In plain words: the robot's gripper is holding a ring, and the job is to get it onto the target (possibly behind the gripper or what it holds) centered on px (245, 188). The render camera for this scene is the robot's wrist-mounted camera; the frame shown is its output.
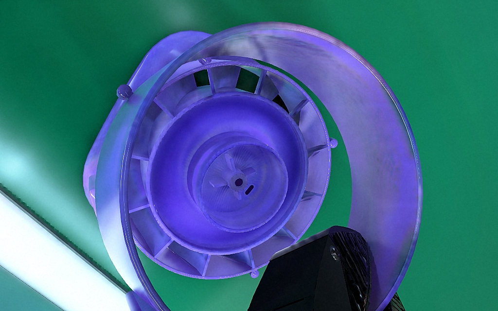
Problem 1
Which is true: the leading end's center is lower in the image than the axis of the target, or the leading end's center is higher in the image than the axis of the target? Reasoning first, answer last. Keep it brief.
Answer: Leading end at (242, 187), target at (245, 188)
Gap along the axis ≈ 19.9 mm
Pushed straight on, it lands at (229, 174)
Its miss has a component of 15.2 px toward the top of the picture
Scale that way ≈ 1.85 px/mm
Offset = 15.2 / 1.85 = 8.2 mm
Answer: Higher

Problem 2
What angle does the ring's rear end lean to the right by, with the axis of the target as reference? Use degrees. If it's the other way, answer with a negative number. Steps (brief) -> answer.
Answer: Leading end at (242, 187)
30 mm back along its center line: (272, 188)
If it were straight, that would be at (269, 212)
The difference has a component of 4.7 px to the right
At about 2.37 px/mm, that's 4.7 / 2.37 = 2.0 mm
Its rear end leans asin(2.0 / 30) = 4° that way, so its leading end points to the left
Answer: 4

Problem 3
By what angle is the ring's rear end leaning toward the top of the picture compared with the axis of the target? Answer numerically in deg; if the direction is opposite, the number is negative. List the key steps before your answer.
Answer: Leading end at (242, 187)
30 mm back along its center line: (272, 188)
If it were straight, that would be at (269, 212)
The difference has a component of 21.9 px toward the top of the picture
At about 2.39 px/mm, that's 21.9 / 2.39 = 9.2 mm
Its rear end leans asin(9.2 / 30) = 18° that way, so its leading end points toward the bottom of the picture
Answer: 18
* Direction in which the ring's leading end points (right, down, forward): [-0.40, 0.06, 0.91]
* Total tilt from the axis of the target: 18°
